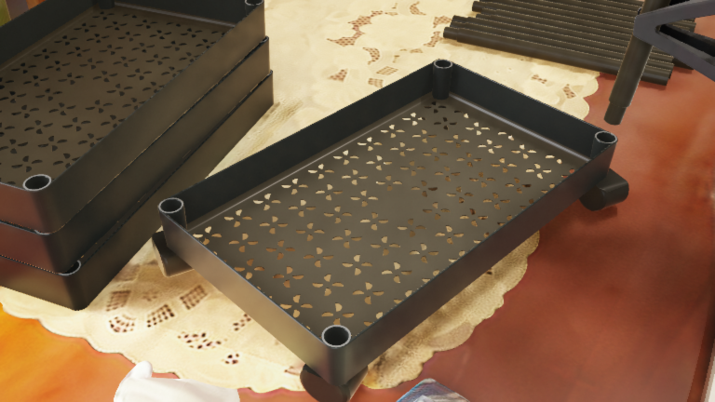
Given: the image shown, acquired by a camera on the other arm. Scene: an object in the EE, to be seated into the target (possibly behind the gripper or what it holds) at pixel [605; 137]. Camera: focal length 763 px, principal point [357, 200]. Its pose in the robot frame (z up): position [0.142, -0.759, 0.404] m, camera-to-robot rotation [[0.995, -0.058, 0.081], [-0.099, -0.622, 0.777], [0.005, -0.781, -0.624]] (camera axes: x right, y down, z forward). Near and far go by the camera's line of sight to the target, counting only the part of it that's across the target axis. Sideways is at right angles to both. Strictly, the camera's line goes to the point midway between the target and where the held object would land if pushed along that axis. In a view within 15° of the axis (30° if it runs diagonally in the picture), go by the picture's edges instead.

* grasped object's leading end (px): [612, 121]
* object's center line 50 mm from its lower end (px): [633, 63]
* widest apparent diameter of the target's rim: 18 px
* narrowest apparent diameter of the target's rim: 9 px
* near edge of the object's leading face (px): [611, 124]
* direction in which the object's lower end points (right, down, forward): [-0.12, 0.79, 0.60]
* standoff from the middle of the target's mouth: 16.7 mm
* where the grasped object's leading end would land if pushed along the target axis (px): [607, 138]
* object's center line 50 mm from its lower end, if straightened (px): [626, 64]
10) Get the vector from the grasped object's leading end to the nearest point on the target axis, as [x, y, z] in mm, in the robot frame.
[-0.6, 2.1, 0.0]
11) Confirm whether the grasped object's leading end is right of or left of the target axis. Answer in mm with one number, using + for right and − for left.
1.5
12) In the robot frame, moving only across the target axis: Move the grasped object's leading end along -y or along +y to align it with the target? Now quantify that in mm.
+y, 2.1 mm
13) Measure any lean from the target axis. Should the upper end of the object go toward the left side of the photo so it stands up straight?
Yes
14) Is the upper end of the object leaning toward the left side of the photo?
No
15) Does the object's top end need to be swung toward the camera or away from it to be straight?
The top end needs to be swung toward the camera.
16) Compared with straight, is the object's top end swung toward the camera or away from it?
The top end is swung away from the camera.
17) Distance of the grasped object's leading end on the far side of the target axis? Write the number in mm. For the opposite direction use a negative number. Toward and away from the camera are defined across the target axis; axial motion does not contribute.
-1.6
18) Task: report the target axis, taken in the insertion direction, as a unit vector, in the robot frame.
[0.00, 0.00, -1.00]
